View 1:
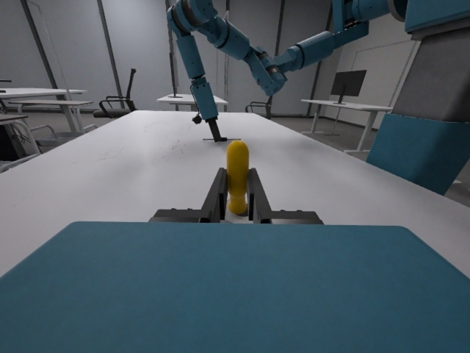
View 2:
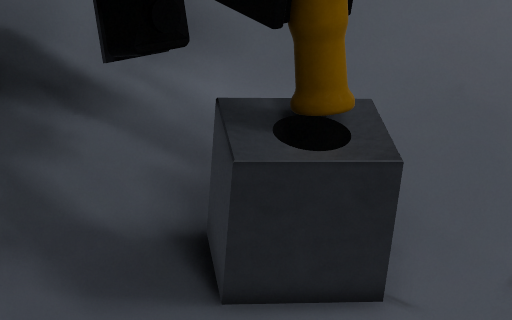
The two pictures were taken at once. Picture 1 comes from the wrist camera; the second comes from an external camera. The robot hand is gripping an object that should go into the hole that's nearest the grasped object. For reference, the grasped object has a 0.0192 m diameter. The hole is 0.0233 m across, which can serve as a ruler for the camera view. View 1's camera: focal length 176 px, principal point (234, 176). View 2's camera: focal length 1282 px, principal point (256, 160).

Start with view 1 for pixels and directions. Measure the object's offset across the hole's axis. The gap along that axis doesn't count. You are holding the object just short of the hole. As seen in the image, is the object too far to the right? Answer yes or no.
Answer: No
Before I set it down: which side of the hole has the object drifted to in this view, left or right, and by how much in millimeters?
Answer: Left, 6.0 millimeters
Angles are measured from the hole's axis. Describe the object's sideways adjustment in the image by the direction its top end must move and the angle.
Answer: Right, 2°
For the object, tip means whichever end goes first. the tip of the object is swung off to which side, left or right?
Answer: right
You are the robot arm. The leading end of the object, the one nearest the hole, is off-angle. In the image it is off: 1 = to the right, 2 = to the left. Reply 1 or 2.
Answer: 1
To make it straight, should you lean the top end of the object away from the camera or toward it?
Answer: away
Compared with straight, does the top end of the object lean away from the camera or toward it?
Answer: toward
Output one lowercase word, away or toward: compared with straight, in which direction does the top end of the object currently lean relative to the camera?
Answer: toward
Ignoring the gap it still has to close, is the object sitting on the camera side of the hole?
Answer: Yes
